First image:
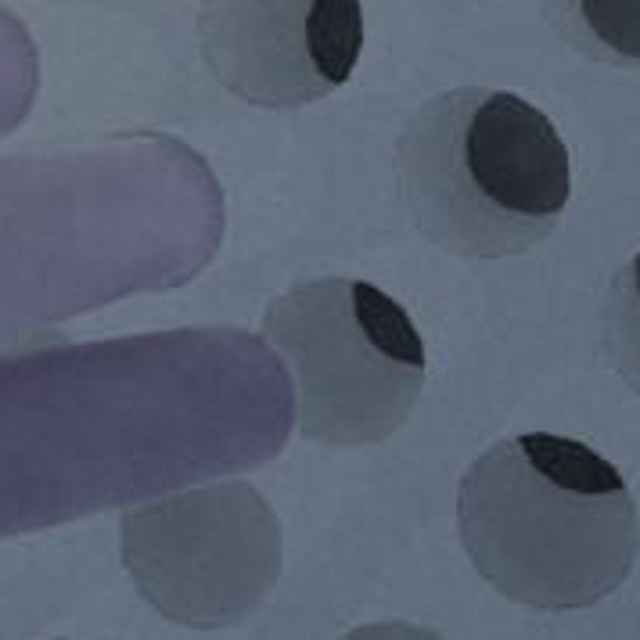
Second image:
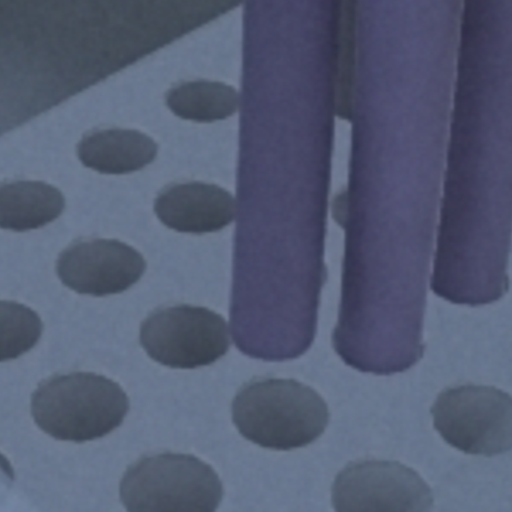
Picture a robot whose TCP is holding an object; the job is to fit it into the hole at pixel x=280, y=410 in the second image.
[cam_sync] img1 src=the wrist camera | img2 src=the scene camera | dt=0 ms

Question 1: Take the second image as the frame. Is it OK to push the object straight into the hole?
Not yet. Tilt the object's tail end 2° to the left and 15° nearer to the camera, pivoting on its leading end. Shift the object 1.2 mm to the right and 5.6 mm nearer to the camera. Then slide it straight in.
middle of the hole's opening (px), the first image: (337, 361)
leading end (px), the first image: (234, 397)
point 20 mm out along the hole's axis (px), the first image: (283, 401)
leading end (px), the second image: (270, 342)
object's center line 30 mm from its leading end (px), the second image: (291, 47)
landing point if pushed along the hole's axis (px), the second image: (269, 366)
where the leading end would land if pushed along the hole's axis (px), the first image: (244, 390)
